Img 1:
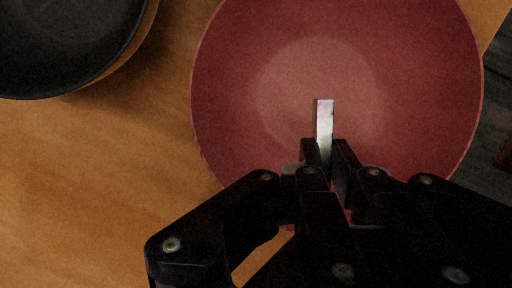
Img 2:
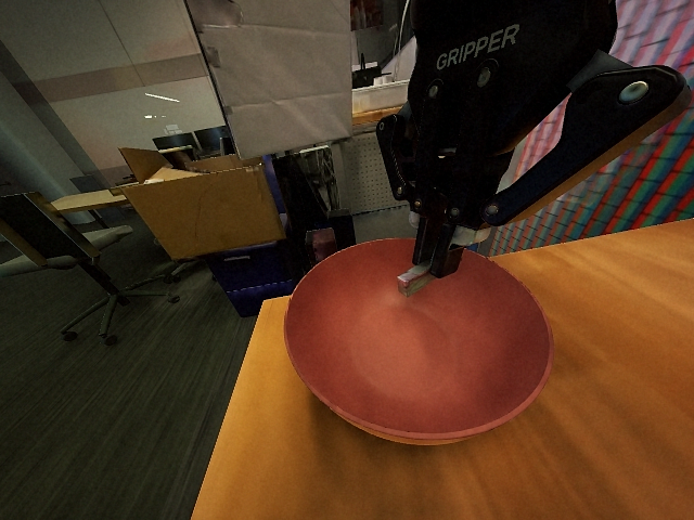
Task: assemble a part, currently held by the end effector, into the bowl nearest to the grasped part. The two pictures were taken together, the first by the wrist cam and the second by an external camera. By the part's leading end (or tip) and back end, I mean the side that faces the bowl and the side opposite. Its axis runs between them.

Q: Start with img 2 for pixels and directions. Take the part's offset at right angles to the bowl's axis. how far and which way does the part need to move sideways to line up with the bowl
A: 23.2 mm left
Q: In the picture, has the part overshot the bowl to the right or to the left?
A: It has overshot to the right.
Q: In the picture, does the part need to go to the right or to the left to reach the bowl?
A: It needs to go to the left.
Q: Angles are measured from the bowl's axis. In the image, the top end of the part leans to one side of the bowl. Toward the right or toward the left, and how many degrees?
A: Toward the left, 4°
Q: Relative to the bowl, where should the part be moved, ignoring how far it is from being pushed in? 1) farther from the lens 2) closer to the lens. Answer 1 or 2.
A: 2
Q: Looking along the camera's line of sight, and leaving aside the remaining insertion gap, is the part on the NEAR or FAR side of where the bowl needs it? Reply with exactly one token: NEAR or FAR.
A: FAR
